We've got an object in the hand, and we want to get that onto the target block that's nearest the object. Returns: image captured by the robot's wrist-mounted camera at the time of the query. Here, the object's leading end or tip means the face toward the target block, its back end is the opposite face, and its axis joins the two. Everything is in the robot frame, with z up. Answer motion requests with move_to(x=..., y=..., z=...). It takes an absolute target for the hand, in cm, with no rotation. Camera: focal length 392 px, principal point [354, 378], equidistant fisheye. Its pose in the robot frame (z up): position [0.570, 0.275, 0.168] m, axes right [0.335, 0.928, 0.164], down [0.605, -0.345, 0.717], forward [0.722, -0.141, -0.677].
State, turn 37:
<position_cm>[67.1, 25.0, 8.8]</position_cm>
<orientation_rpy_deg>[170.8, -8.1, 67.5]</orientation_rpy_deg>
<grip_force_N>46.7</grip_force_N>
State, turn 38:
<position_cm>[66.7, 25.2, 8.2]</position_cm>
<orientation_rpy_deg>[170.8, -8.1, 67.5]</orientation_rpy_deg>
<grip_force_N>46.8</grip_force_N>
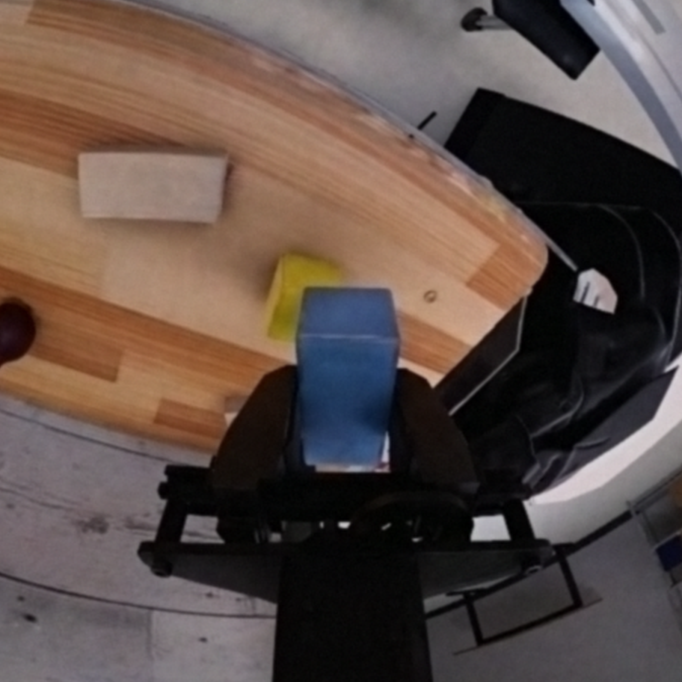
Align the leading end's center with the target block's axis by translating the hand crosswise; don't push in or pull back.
move_to(x=66.8, y=23.8, z=8.2)

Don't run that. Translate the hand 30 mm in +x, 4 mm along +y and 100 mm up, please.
move_to(x=69.7, y=25.6, z=18.2)
